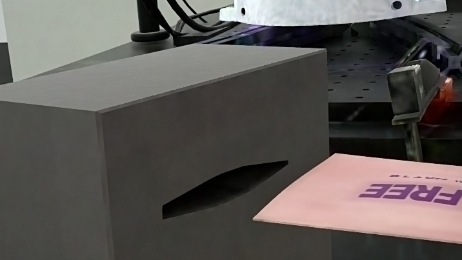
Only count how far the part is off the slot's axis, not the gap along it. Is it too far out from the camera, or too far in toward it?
Too far in toward the camera, 14.9 mm.
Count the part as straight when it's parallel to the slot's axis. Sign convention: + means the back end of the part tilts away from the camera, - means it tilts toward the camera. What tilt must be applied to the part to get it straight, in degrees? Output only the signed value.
-11
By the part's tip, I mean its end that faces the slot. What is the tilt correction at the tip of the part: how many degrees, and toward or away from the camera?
11° away from the camera
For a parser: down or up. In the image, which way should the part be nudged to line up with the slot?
down
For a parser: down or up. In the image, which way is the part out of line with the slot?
up
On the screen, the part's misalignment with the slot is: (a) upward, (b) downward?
(a) upward
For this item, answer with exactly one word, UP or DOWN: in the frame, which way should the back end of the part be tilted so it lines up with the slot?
DOWN
